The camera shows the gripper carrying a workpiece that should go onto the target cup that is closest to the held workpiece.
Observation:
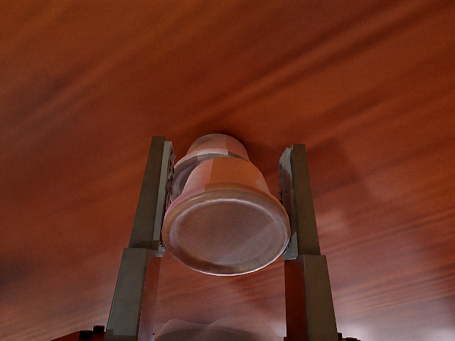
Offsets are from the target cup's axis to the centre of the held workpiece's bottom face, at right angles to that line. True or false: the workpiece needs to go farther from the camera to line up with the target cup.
True
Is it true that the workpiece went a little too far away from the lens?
No
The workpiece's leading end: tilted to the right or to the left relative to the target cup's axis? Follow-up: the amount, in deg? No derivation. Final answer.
left, 1°
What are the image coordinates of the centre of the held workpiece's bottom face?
(226, 187)
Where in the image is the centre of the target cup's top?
(215, 193)
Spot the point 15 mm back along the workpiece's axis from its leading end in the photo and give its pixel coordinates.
(226, 215)
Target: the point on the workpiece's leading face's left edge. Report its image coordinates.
(186, 185)
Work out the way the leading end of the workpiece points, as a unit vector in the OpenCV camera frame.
[0.00, -0.61, 0.79]
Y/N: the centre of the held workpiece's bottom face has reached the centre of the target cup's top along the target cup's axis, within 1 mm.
no
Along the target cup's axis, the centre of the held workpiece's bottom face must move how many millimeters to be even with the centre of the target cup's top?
8.1 mm
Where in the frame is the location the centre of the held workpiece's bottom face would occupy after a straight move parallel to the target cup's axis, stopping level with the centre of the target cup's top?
(226, 173)
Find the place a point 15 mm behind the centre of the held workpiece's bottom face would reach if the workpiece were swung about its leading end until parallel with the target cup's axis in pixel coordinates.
(225, 215)
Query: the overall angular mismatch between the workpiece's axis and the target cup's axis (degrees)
1°
